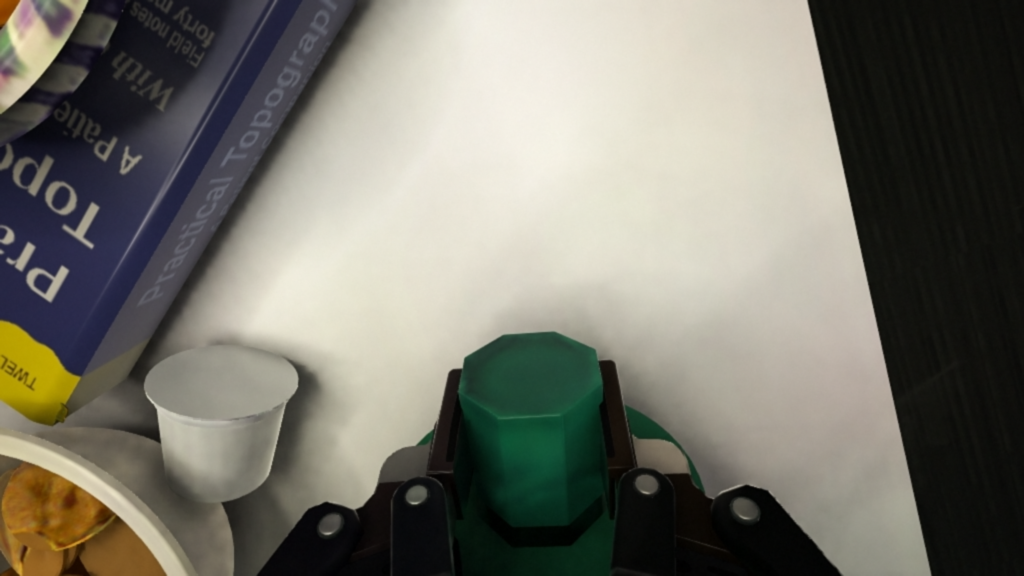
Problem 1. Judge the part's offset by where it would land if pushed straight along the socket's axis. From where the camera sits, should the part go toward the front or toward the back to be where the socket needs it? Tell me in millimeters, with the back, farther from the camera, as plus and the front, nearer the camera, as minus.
-2.9 mm
